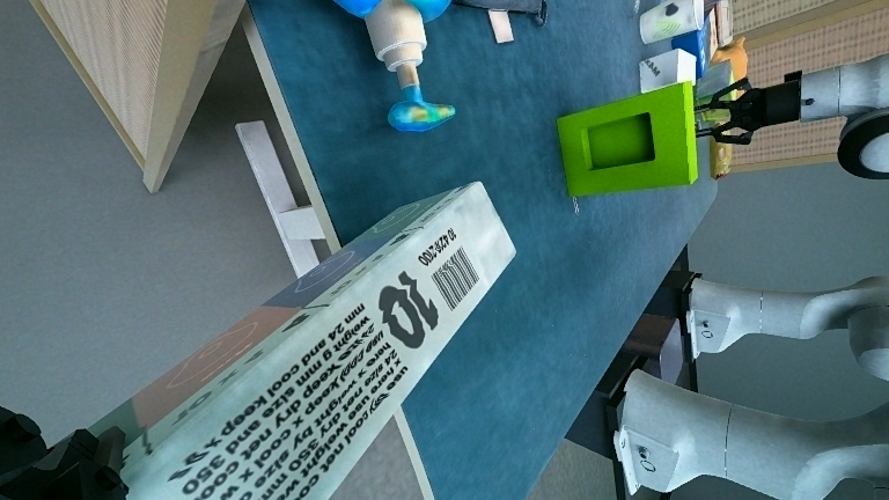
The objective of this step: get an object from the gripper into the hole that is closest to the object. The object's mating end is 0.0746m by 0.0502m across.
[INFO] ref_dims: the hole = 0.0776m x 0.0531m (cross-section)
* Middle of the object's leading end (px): (455, 227)
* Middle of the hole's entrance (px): (615, 143)
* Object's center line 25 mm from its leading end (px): (433, 247)
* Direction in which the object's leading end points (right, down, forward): [0.55, -0.54, 0.64]

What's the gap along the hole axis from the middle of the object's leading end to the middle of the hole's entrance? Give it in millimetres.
Can't tell exactly from this far: about 244 to 291 mm. A closer look would help.
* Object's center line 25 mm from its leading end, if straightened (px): (427, 241)
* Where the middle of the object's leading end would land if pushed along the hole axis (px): (617, 146)

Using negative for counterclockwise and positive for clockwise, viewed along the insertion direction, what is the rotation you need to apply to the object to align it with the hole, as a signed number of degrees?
+6°

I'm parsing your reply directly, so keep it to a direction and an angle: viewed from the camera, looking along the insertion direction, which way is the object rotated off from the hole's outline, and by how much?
counterclockwise 6°

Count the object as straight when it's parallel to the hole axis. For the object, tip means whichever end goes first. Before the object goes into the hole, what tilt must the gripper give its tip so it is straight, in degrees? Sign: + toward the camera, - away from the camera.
+3°

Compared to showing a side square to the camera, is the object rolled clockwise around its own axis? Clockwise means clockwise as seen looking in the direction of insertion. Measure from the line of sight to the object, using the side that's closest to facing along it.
Yes

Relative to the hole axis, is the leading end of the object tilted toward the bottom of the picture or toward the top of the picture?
Up
